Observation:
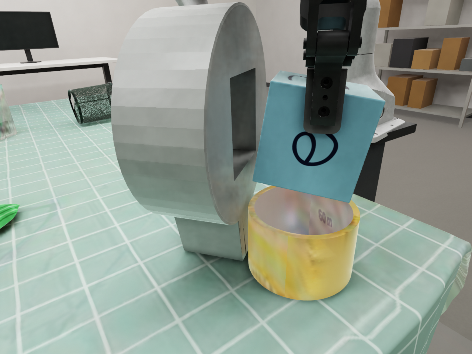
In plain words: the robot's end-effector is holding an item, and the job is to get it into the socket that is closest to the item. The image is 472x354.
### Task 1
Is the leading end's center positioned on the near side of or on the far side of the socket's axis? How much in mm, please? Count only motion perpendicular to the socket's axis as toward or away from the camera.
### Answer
Unclear from this view: somewhere between 2.0 mm to the near side and 11.0 mm to the far side. A closer look or another angle would help.

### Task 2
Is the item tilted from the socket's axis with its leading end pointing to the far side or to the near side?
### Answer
Near side

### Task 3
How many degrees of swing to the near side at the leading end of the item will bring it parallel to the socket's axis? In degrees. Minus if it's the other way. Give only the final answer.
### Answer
-7

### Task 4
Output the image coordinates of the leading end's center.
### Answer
x=266, y=122

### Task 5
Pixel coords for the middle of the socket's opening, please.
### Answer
x=245, y=121

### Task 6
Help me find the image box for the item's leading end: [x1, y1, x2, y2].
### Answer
[251, 70, 279, 181]

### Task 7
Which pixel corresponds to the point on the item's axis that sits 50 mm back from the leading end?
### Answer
x=333, y=135

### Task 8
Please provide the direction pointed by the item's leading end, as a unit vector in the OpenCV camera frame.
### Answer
[-0.97, -0.22, 0.14]

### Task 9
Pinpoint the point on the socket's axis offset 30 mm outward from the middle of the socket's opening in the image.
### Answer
x=284, y=123

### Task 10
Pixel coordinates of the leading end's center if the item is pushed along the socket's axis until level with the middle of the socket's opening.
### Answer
x=245, y=121
